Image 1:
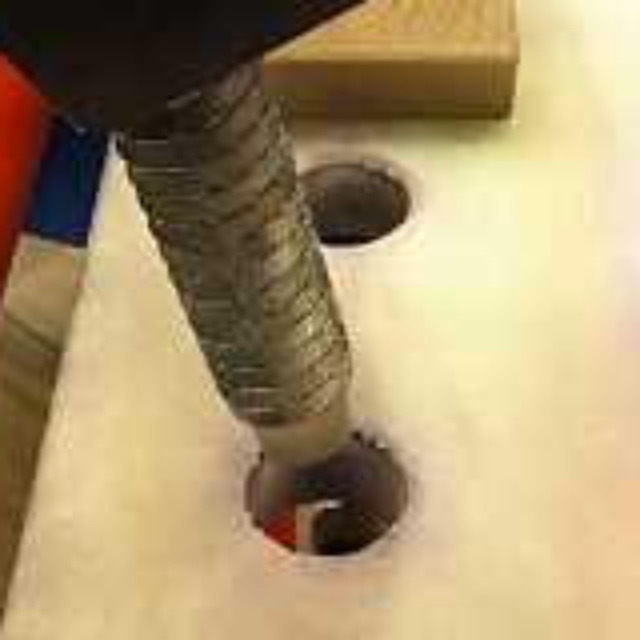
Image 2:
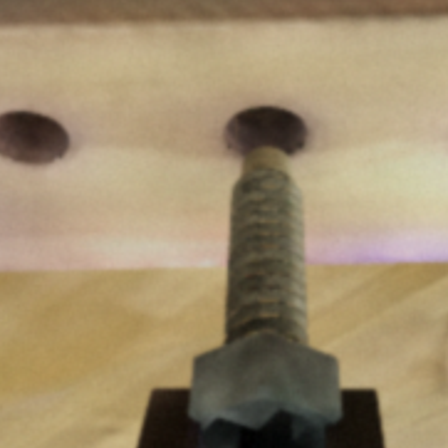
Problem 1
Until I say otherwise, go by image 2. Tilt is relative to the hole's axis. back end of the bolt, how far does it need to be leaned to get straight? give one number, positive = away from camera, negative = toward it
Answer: +11°
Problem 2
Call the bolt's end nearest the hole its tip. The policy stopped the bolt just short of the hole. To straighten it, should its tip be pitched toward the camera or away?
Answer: Its tip should be pitched toward the camera.
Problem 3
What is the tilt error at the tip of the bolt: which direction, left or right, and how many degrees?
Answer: Right, 2°
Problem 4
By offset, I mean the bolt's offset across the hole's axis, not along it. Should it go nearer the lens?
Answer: No
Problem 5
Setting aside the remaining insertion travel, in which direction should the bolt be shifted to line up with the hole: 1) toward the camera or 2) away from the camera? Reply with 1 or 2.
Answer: 2
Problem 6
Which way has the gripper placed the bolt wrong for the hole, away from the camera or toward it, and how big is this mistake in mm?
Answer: Toward the camera, 1.5 mm.
